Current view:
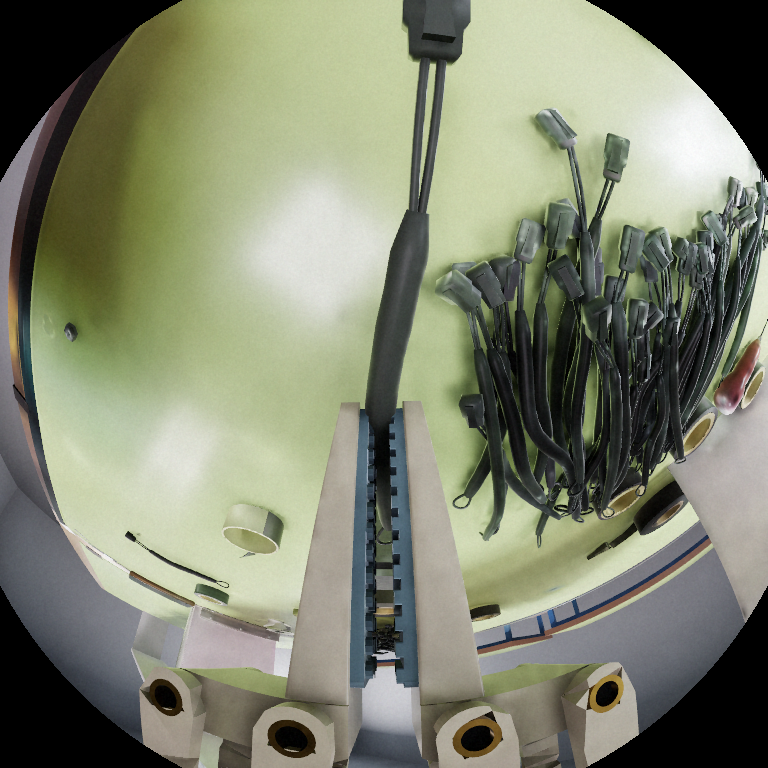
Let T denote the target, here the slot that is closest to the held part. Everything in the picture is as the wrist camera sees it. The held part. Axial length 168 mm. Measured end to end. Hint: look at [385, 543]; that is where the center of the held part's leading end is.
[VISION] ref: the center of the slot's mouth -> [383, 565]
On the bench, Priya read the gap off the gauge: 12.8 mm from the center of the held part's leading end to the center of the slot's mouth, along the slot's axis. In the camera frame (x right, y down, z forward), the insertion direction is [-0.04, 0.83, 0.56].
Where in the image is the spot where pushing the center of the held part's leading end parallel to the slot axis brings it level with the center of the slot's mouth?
[384, 554]

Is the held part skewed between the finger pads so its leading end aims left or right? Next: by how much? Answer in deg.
3° left

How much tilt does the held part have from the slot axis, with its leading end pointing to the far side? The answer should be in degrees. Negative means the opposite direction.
6

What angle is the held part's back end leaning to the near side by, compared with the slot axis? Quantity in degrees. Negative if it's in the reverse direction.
6

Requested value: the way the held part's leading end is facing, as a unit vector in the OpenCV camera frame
[-0.02, 0.76, 0.64]

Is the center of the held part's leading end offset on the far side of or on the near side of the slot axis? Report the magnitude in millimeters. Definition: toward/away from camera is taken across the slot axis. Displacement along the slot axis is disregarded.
6 mm to the far side

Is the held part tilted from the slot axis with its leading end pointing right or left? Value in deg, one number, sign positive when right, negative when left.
0

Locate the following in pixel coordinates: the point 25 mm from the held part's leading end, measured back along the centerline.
[387, 523]

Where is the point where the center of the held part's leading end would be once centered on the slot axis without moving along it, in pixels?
[384, 555]
